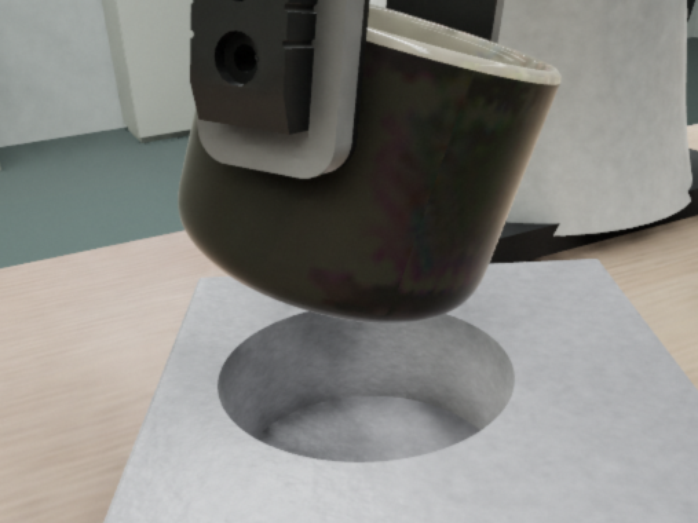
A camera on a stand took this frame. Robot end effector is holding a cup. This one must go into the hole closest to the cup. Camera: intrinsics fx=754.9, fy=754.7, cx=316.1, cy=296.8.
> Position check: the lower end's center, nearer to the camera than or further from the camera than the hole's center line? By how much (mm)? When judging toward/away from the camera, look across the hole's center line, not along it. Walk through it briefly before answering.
Lower end at (322, 260), hole at (363, 369)
Gap along the axis ≈ 25.9 mm
Pushed straight in, it lands at (330, 376)
Its miss has a component of 5.4 px nearer to the camera
Scale that way ≈ 2.61 px/mm
Offset = 5.4 / 2.61 = 2.1 mm
Answer: 2.1 mm nearer

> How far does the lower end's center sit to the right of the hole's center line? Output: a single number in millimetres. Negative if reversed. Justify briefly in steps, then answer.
Lower end at (322, 260), hole at (363, 369)
Gap along the axis ≈ 25.9 mm
Pushed straight in, it lands at (330, 376)
Its miss has a component of 33.7 px to the left
Scale that way ≈ 4.87 px/mm
Offset = 33.7 / 4.87 = 6.9 mm
Answer: -6.9

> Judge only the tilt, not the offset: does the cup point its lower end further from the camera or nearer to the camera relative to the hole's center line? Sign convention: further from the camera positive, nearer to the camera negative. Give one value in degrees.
-1

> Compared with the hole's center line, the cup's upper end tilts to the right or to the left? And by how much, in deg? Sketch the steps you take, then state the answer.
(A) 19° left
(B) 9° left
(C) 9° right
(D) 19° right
Lower end at (322, 260)
30 mm back along its center line: (368, 105)
If it were straight, that would be at (311, 100)
The difference has a component of 56.1 px to the right
At about 5.83 px/mm, that's 56.1 / 5.83 = 9.6 mm
Its upper end leans asin(9.6 / 30) = 19° that way, so its lower end points to the left
Answer: D
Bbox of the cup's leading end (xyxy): [188, 205, 452, 330]
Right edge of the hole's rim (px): (511, 361)
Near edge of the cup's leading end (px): (323, 323)
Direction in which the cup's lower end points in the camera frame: [-0.26, 0.87, 0.42]
